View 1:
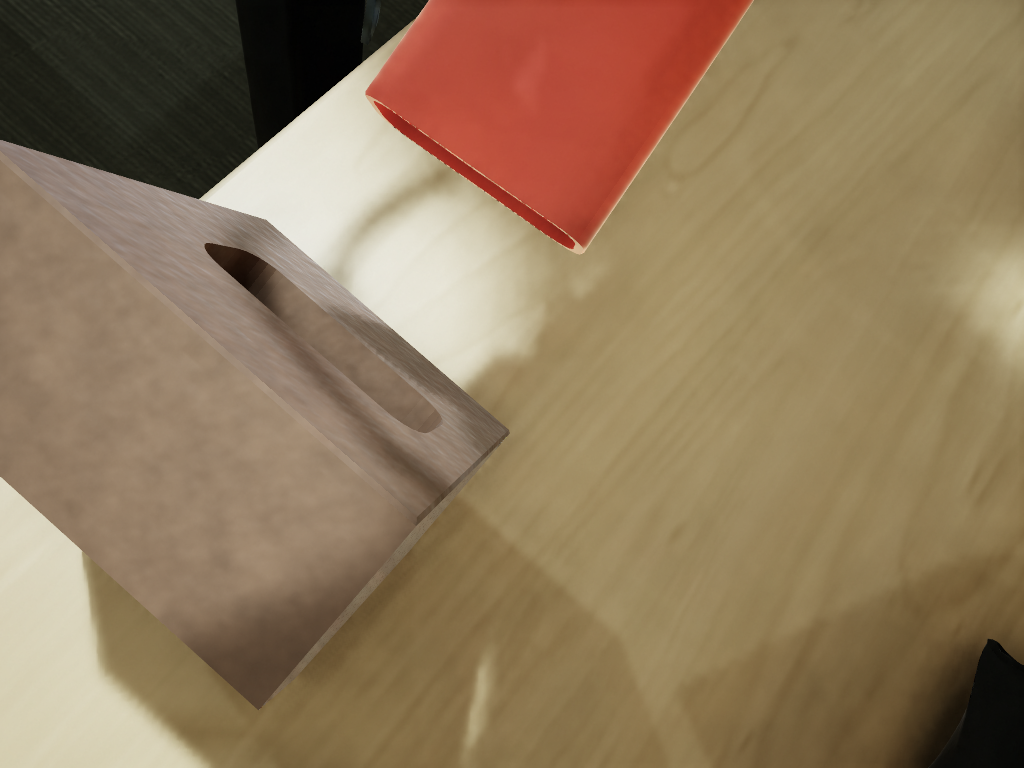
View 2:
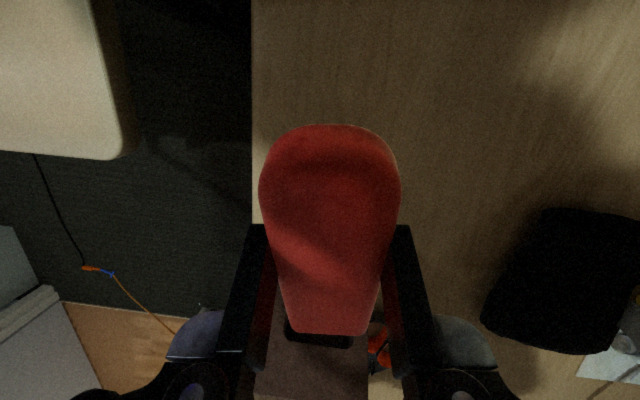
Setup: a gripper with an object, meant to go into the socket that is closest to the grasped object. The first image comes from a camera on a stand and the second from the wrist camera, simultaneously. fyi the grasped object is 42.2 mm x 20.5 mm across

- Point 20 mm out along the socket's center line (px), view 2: (321, 316)
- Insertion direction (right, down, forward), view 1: [-0.64, 0.75, 0.13]
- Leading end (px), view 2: (328, 314)
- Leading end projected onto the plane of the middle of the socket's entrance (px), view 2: (323, 327)
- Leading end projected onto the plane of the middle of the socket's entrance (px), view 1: (338, 348)
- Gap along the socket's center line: 36.0 mm
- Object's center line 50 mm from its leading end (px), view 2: (328, 272)
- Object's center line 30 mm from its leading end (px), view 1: (582, 25)
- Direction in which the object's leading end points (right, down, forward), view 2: [0.02, 0.69, 0.72]

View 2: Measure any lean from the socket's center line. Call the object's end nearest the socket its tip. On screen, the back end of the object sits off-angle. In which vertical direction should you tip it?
Down

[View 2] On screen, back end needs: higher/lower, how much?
Lower, 6°
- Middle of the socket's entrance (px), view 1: (329, 336)

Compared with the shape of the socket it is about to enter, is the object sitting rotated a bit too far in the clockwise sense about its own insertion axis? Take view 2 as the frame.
No

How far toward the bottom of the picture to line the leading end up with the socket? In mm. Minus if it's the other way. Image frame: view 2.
-2.5

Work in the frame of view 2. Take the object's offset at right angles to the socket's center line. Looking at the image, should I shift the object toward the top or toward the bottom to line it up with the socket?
Shift it toward the top of the image.
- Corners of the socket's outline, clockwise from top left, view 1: (188, 238), (257, 252), (450, 420), (417, 438)
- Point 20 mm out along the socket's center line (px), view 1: (403, 245)
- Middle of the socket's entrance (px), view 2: (319, 323)
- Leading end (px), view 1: (475, 179)
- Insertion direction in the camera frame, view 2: [-0.06, 0.61, 0.79]
